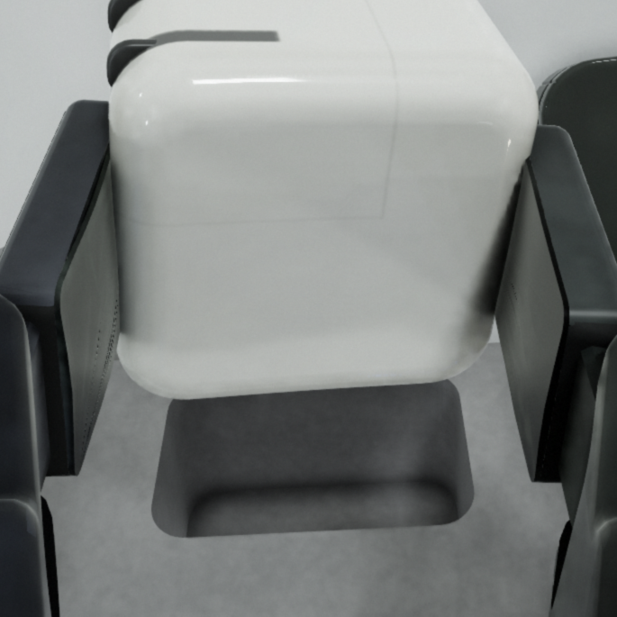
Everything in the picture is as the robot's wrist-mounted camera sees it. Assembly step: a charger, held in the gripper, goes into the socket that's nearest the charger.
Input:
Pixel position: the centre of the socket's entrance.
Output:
(313, 447)
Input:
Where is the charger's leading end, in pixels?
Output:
(295, 329)
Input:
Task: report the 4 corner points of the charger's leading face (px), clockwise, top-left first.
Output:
(141, 275), (416, 264), (464, 388), (145, 411)
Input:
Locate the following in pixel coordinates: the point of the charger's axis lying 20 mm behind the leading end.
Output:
(306, 203)
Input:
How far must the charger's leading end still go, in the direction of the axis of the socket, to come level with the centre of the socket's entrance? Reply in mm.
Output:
32.2 mm
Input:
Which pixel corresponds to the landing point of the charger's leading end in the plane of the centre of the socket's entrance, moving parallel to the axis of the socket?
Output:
(310, 495)
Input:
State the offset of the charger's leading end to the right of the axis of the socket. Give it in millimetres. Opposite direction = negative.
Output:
-1.1
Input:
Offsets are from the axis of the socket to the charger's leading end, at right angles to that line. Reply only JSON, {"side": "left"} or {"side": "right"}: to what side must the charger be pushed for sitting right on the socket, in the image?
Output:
{"side": "right"}
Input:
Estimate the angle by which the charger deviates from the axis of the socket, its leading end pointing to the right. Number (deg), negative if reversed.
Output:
-8
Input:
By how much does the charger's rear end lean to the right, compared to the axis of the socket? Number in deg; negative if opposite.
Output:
+8
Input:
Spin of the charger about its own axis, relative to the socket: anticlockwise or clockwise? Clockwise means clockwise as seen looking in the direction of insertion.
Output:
anticlockwise
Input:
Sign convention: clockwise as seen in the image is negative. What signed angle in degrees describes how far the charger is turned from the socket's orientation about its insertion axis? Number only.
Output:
9
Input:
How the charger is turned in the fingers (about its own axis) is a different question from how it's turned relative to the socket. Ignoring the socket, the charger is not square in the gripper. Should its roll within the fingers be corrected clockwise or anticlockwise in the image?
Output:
Clockwise
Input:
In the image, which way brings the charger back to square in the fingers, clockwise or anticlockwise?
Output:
clockwise
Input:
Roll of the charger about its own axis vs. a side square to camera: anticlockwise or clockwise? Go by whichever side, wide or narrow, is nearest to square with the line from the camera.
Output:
anticlockwise
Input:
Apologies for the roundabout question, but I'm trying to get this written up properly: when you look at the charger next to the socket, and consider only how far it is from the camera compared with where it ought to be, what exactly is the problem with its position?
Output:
It's too close to the camera
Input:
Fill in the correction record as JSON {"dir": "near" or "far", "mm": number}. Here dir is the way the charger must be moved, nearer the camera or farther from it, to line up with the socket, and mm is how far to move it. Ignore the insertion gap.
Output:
{"dir": "far", "mm": 9.0}
